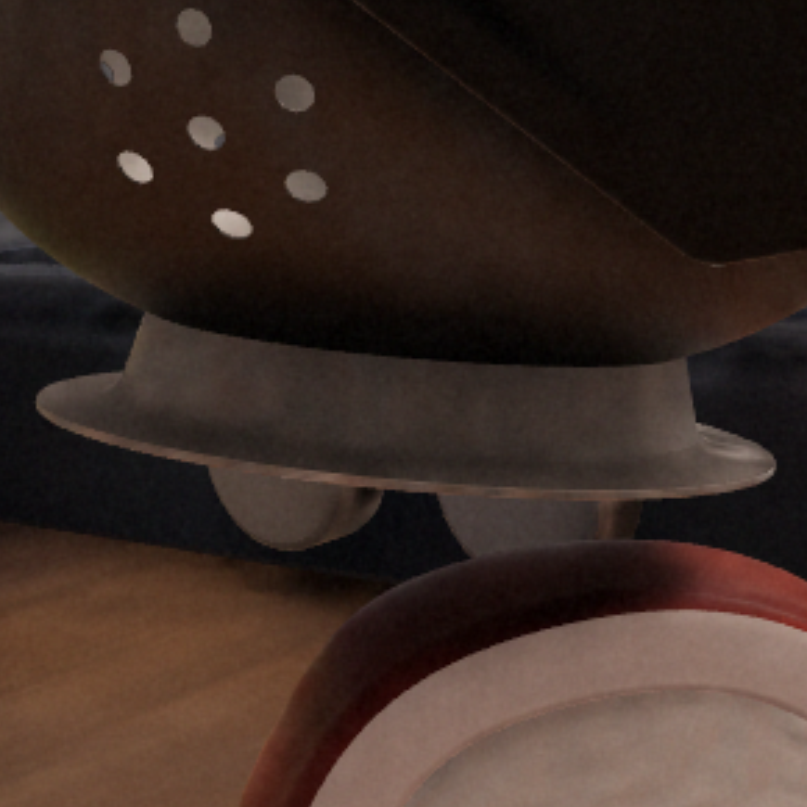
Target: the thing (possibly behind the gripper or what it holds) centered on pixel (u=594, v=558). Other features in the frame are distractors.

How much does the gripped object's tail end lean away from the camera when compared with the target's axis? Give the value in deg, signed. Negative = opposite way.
3
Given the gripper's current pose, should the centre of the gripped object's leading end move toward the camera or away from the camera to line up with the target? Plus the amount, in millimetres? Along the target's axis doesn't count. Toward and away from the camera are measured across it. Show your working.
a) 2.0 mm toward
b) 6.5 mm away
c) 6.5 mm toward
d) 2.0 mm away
Leading end at [407, 434], target at [594, 558]
Gap along the axis ≈ 12.1 mm
Pushed straight on, it lands at [417, 575]
Its miss has a component of 5.9 px toward the camera
Scale that way ≈ 3.02 px/mm
Offset = 5.9 / 3.02 = 2.0 mm
Final answer: d
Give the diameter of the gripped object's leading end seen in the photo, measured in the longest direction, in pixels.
740
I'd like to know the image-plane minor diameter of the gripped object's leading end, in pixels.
113
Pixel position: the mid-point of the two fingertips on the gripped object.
[755, 216]
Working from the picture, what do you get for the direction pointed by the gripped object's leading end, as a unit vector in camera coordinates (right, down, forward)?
[-0.09, 0.98, 0.18]
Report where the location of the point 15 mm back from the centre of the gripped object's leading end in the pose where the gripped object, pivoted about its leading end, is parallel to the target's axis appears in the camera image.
[394, 252]
